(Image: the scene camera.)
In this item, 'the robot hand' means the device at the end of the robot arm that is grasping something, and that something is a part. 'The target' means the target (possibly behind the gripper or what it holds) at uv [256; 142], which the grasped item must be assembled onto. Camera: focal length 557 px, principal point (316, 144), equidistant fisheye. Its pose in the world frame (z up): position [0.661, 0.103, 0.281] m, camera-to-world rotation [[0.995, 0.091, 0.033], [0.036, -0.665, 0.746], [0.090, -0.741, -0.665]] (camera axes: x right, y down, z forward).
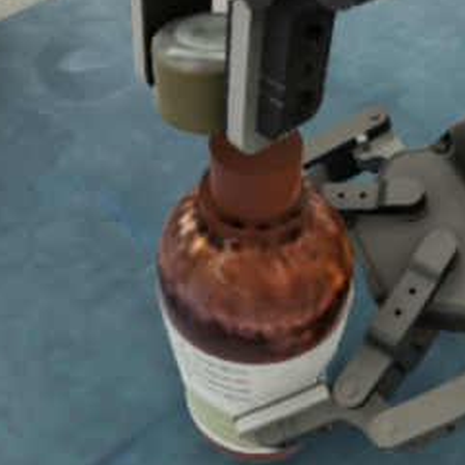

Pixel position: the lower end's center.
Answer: (214, 97)

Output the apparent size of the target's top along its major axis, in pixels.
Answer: 94 px

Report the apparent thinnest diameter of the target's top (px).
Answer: 63 px

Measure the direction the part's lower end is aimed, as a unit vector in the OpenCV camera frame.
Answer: [-0.07, 0.76, 0.65]

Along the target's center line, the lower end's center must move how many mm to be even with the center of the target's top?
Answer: 10.2 mm

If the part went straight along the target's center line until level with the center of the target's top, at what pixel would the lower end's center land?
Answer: (215, 127)

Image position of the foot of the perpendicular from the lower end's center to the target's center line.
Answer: (256, 111)

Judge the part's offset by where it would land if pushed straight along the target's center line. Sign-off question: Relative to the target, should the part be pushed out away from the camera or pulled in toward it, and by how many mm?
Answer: In toward the camera, 6.0 mm

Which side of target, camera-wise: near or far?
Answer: Far.

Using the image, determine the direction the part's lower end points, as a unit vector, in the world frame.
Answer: [0.02, -0.02, -1.00]

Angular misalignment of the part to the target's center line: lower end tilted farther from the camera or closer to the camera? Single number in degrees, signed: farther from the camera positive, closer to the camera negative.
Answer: -2

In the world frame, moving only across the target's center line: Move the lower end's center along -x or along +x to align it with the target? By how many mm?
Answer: +x, 11.7 mm

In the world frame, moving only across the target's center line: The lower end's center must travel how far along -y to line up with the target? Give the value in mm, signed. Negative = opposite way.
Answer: 4.3
